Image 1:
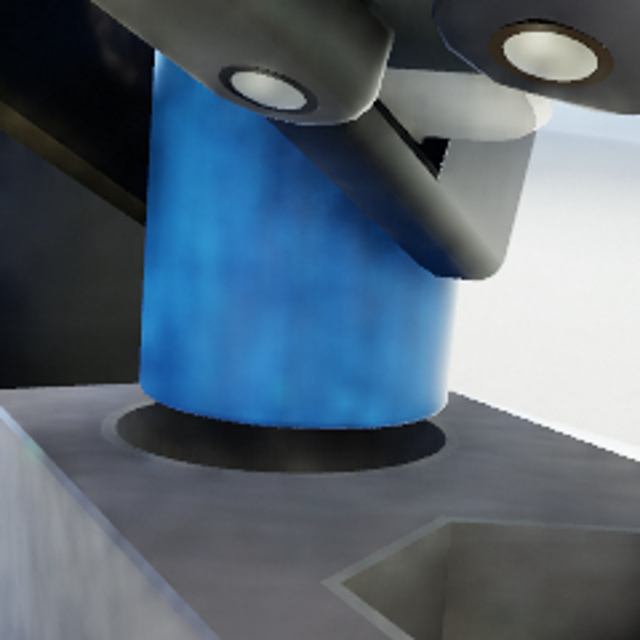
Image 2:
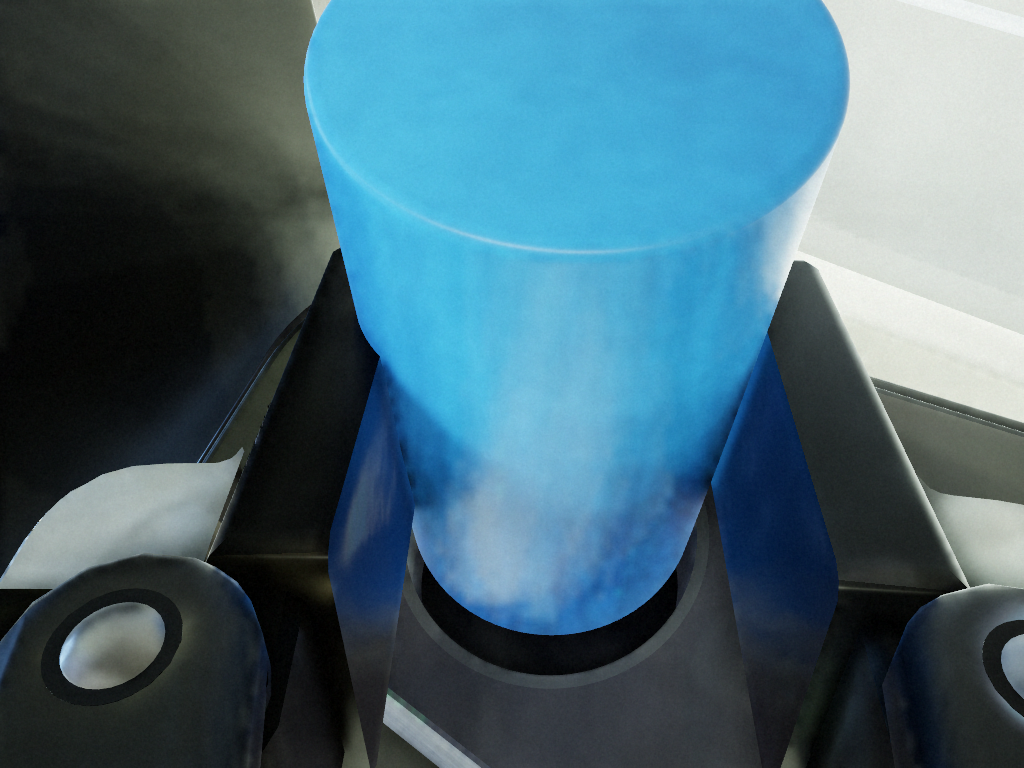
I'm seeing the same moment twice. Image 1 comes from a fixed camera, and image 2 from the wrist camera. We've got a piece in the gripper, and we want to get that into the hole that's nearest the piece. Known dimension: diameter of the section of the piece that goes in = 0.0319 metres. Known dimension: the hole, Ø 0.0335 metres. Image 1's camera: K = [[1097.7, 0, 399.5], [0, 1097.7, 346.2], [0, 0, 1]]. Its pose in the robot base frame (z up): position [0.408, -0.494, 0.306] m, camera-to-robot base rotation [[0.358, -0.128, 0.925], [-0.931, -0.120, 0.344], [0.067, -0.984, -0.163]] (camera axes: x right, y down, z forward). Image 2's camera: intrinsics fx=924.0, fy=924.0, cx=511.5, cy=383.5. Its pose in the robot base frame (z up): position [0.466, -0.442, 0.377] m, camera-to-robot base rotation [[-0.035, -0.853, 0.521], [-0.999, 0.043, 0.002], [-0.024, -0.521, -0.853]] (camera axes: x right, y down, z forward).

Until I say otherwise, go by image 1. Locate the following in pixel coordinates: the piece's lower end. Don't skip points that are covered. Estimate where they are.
(295, 394)

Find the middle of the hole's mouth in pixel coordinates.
(283, 428)

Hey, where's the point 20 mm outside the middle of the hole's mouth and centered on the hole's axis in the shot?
(293, 232)

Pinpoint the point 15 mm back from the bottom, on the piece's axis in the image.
(305, 250)

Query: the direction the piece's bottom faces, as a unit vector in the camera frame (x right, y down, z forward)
[-0.08, 0.98, 0.16]

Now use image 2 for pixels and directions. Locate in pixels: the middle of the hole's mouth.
(550, 527)

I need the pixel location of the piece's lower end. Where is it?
(551, 499)

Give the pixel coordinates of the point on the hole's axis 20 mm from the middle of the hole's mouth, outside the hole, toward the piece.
(553, 445)

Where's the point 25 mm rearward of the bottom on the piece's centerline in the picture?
(557, 381)

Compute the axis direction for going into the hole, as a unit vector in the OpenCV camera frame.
[0.02, 0.52, 0.85]

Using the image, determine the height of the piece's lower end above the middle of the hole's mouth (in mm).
3

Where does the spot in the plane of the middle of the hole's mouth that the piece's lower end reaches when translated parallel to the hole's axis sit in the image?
(551, 510)

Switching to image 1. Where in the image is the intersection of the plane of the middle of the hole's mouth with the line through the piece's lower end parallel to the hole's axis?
(293, 424)

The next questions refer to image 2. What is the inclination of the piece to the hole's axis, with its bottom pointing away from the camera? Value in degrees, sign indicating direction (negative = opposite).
-1

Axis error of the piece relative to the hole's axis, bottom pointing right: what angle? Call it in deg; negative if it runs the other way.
-1

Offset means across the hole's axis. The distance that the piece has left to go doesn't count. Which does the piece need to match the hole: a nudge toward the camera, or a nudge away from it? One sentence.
It needs a nudge toward the camera.

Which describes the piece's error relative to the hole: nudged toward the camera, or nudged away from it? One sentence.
It's nudged away from the camera.
